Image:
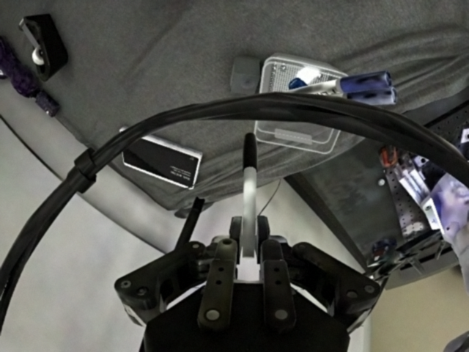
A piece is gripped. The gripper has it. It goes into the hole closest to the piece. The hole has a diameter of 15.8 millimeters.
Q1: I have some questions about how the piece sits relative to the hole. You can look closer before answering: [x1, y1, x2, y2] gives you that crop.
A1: [190, 50, 350, 210]
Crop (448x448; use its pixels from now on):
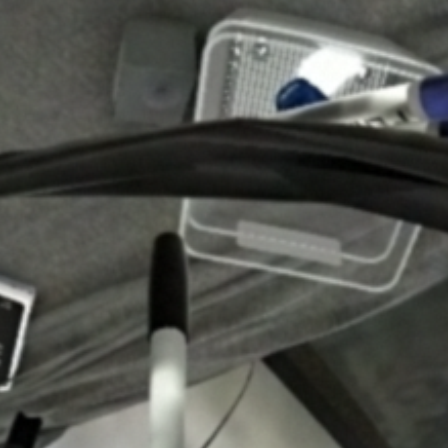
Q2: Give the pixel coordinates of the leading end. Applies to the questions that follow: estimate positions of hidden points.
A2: (168, 242)
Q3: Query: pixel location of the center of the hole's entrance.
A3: (160, 96)
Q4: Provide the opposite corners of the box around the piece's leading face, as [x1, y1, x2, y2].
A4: [152, 230, 184, 255]
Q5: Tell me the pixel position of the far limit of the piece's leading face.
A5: (168, 255)
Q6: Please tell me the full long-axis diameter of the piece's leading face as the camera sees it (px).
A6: 32 px
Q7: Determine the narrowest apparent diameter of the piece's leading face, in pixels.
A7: 25 px
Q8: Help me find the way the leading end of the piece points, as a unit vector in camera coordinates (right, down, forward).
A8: [0.06, -0.77, 0.64]
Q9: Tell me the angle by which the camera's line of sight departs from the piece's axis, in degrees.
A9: 39°
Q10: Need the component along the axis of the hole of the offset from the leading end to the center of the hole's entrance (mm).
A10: 80.6 mm
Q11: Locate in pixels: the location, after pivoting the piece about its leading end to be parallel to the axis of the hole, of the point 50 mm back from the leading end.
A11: (169, 360)
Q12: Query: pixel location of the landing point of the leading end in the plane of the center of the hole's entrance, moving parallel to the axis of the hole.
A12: (166, 99)
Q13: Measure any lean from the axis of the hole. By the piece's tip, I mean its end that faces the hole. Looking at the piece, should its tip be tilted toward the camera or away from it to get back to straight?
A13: toward
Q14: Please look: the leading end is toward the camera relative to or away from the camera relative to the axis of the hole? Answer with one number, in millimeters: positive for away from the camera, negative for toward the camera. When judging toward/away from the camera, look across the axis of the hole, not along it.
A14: 2.3
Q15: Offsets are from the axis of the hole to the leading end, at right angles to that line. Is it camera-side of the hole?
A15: No.
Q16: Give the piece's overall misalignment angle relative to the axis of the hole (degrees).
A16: 20°
